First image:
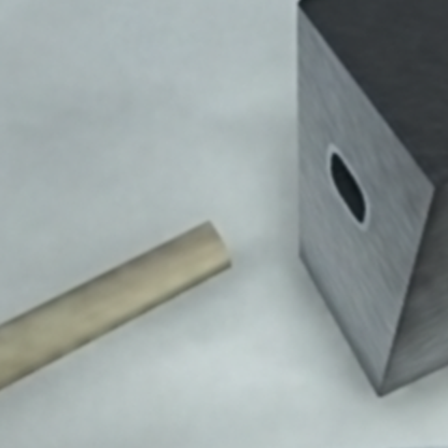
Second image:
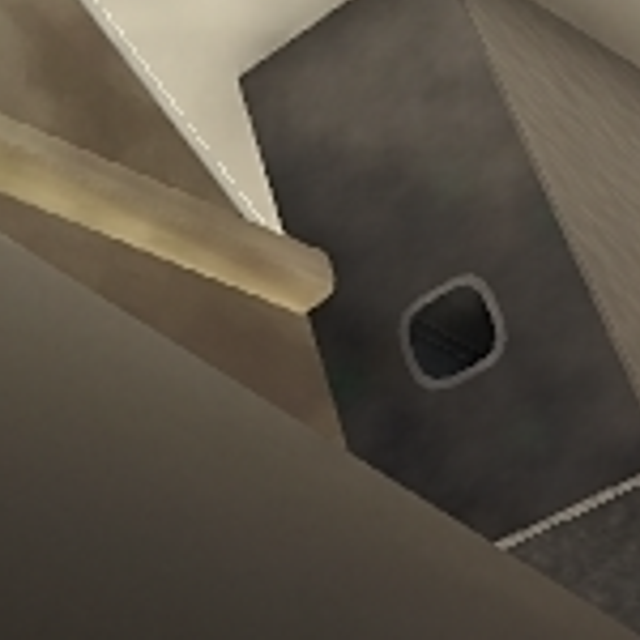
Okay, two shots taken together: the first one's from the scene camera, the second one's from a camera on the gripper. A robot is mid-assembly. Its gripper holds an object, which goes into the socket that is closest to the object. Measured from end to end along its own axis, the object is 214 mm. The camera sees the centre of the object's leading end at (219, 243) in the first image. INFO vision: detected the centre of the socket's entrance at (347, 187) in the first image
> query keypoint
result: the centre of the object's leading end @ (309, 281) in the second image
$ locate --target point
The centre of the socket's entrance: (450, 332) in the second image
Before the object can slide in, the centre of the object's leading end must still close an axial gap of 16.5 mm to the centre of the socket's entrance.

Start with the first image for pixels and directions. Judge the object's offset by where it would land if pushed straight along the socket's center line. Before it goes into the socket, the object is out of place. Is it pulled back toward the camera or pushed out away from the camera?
Pulled back

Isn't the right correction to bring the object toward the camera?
No

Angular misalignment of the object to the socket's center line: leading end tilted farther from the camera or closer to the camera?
Farther

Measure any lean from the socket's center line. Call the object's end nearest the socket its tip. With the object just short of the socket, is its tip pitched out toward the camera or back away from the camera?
Back away from the camera

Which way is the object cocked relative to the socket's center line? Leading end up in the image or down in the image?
Up

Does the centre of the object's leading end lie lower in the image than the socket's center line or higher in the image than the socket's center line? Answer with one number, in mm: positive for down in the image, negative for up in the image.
0.4
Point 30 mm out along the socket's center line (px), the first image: (101, 288)
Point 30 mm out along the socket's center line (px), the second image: (199, 195)
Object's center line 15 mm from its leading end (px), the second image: (168, 221)
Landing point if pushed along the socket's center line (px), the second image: (444, 354)
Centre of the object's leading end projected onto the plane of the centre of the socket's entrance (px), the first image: (353, 188)

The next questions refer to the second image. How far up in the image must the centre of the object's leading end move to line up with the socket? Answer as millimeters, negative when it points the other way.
1.9

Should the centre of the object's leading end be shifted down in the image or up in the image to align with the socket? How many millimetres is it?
1.9 mm up
